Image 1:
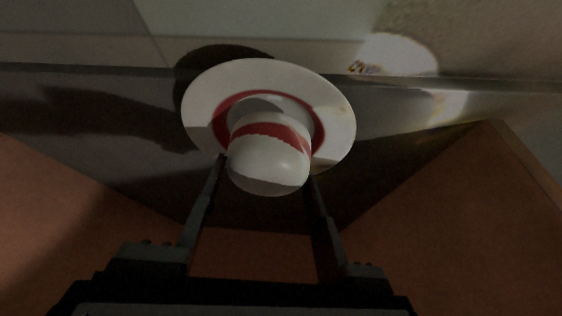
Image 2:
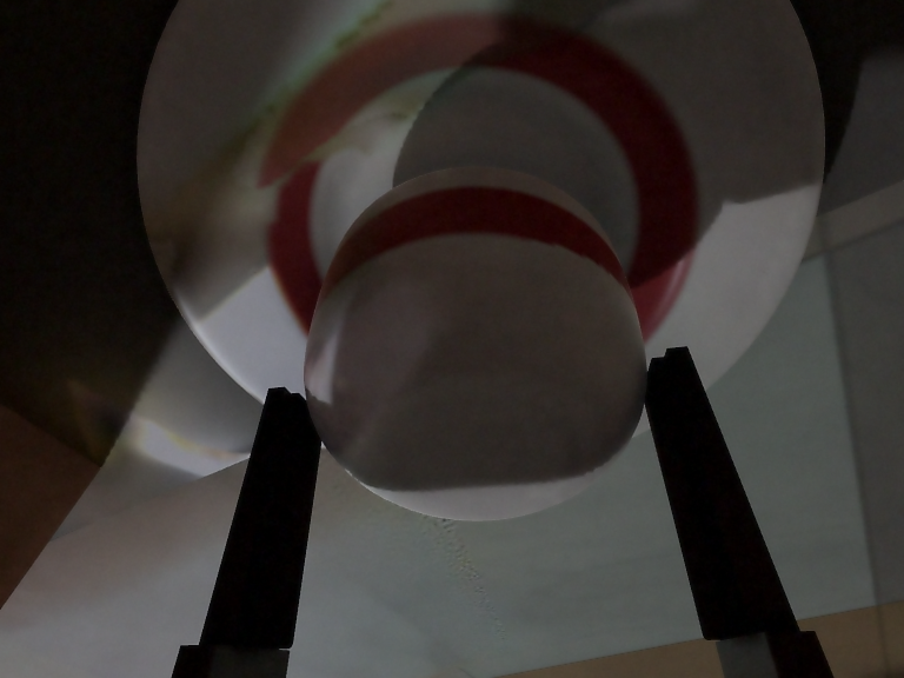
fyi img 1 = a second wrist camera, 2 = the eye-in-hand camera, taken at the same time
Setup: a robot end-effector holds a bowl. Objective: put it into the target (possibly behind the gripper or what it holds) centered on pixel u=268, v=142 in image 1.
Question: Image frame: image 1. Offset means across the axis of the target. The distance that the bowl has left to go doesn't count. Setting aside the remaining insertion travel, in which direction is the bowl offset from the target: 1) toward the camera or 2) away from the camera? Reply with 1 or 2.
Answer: 1
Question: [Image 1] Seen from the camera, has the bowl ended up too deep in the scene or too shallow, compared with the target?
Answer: Too shallow
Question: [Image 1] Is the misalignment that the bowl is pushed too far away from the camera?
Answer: No
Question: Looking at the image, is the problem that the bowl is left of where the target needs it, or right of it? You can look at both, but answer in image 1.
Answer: It's right of it.
